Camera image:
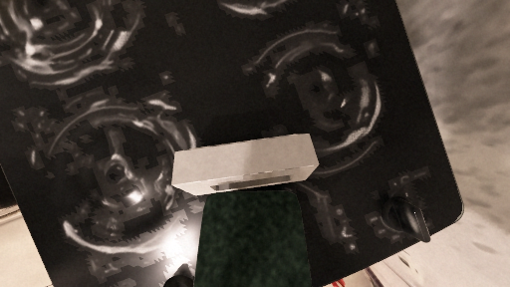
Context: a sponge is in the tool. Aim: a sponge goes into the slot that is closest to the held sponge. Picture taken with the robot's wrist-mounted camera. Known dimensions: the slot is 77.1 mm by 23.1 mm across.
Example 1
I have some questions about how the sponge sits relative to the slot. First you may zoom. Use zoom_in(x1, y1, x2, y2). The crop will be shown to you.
zoom_in(160, 117, 330, 287)
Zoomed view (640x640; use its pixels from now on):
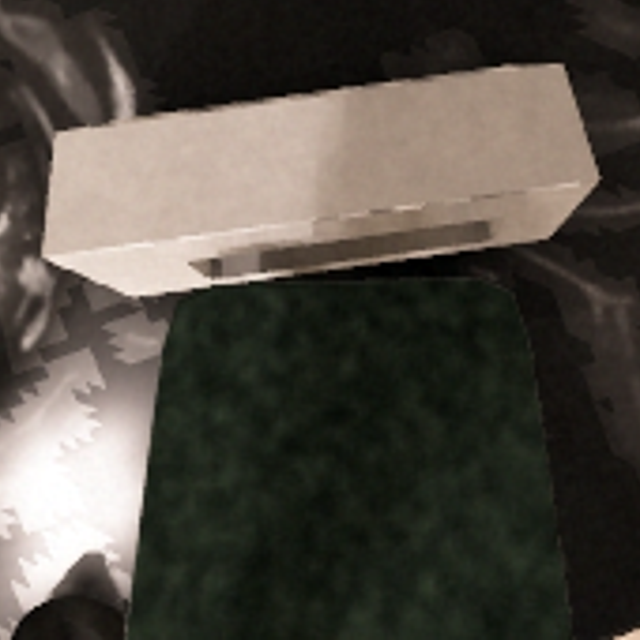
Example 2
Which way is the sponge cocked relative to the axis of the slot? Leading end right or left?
Right
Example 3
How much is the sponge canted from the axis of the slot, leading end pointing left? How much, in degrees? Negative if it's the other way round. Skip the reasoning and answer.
-6.2
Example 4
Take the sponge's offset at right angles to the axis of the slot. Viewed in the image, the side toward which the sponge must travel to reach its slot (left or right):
Right
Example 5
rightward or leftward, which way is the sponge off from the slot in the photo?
leftward
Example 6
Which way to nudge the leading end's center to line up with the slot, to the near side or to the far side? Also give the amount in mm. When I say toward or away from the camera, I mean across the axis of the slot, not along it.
Hard to tell from this view: probably between 8.0 mm to the far side and 24.0 mm to the far side. A closer look or another angle would help.
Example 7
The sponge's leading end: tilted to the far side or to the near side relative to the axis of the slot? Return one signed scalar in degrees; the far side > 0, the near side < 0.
1.5
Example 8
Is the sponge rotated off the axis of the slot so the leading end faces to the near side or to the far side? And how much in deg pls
Far side, 1.5 degrees
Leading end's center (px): (346, 287)
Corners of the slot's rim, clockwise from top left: (183, 261), (507, 216), (493, 240), (210, 280)
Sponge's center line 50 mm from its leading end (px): (348, 557)
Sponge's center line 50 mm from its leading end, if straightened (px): (377, 553)
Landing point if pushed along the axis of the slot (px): (340, 240)
